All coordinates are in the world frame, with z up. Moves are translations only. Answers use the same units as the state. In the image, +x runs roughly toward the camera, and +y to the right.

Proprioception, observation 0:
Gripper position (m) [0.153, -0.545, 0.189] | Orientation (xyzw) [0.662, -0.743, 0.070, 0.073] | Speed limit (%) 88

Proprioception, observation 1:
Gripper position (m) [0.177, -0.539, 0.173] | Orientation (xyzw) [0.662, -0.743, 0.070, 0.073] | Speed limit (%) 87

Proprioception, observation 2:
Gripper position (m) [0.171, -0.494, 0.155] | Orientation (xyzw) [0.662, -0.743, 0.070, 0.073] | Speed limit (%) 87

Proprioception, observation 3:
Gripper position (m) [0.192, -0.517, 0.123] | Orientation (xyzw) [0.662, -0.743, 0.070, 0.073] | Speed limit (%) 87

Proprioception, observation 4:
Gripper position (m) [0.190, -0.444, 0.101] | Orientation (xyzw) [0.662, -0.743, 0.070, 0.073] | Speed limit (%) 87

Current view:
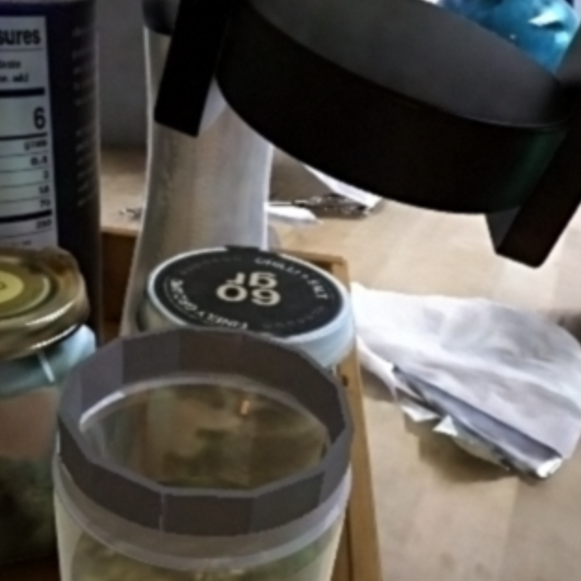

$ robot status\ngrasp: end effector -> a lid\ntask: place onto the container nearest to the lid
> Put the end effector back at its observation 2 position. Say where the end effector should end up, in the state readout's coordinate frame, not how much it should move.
[0.171, -0.494, 0.155]
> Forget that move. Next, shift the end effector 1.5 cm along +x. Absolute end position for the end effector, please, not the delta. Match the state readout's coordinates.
[0.205, -0.444, 0.101]
